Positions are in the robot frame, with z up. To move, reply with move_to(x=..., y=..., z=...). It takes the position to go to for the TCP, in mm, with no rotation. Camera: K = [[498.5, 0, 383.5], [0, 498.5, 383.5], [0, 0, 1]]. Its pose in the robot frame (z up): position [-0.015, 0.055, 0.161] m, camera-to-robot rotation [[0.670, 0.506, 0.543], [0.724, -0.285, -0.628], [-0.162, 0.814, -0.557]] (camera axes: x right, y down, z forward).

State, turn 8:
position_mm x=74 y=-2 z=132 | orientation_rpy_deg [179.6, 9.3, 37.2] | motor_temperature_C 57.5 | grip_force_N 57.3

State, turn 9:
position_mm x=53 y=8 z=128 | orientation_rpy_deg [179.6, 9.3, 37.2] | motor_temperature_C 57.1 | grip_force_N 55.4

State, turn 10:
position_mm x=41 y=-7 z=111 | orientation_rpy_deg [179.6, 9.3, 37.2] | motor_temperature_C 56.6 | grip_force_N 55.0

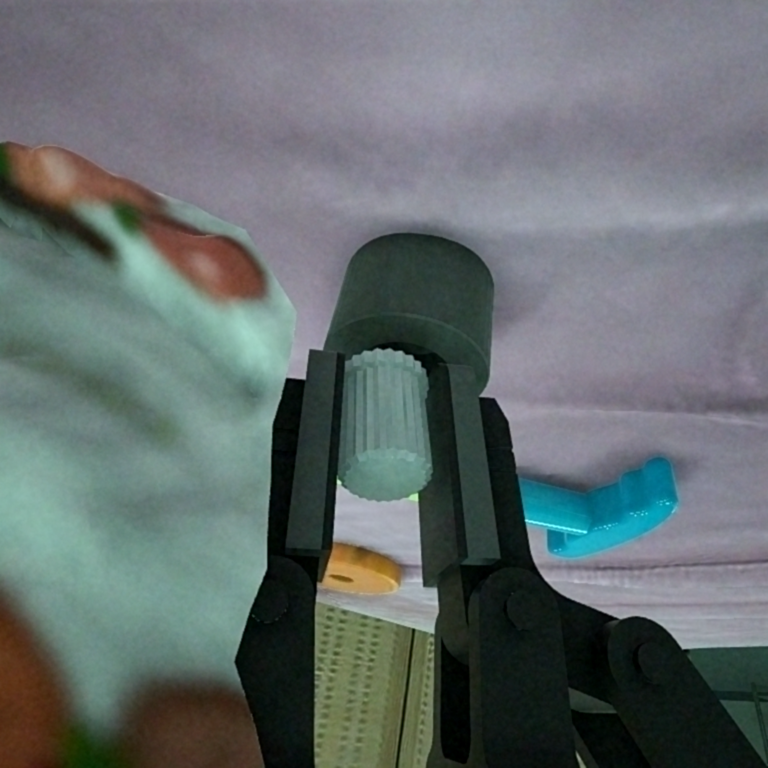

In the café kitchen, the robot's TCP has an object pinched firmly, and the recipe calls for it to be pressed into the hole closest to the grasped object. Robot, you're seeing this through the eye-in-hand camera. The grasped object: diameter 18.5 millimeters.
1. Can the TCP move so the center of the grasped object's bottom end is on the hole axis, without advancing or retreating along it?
move_to(x=51, y=-11, z=111)
